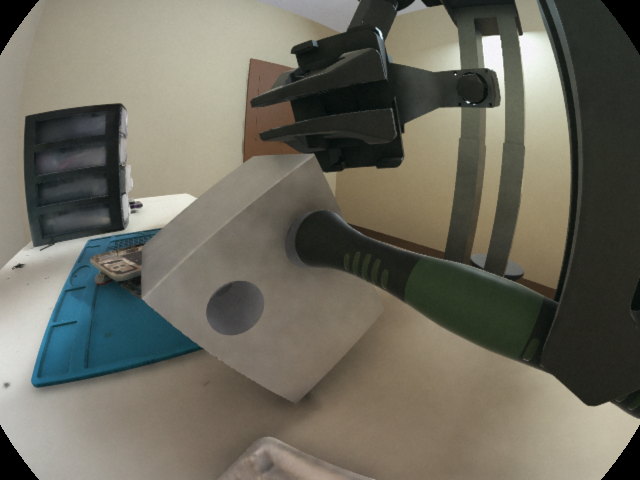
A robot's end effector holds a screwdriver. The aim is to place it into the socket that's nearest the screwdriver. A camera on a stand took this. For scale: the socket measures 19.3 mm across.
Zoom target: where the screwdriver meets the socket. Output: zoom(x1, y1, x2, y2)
zoom(250, 100, 540, 390)
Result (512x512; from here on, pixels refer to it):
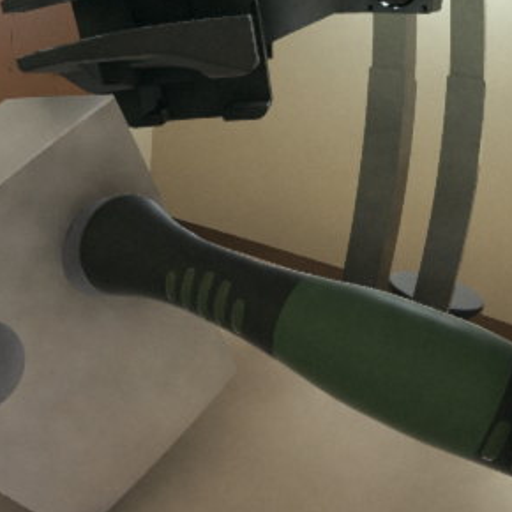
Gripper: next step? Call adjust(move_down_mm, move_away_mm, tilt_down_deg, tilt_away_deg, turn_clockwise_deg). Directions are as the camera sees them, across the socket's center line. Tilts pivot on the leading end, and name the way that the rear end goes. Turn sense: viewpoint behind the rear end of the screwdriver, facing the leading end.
adjust(1.8, 2.4, 0, -1, 0)
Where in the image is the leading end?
(115, 241)
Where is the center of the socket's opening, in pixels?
(106, 248)
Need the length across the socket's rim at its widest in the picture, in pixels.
103 px
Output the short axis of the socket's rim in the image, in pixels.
80 px
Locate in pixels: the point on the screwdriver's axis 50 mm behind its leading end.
(393, 360)
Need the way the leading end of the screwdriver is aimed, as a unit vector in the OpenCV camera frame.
[-0.61, -0.26, 0.75]
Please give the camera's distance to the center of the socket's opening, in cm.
8.4 cm
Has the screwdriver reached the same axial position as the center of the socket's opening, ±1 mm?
No
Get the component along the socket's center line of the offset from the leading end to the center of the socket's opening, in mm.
4.4 mm
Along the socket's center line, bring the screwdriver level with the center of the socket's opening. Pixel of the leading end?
(101, 235)
